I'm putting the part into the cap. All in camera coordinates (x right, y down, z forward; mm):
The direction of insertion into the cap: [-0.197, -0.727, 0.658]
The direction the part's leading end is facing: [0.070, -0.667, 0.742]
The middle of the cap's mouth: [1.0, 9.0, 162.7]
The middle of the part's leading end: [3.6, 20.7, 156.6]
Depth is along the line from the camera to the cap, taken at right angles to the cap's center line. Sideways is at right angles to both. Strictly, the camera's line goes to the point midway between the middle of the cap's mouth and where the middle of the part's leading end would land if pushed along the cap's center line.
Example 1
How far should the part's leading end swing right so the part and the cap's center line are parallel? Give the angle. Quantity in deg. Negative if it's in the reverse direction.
-14
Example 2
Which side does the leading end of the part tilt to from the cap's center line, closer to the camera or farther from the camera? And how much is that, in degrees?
Farther, 9 deg
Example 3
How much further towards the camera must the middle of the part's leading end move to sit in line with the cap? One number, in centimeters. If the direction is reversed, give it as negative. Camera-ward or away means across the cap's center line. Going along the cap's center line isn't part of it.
+0.33
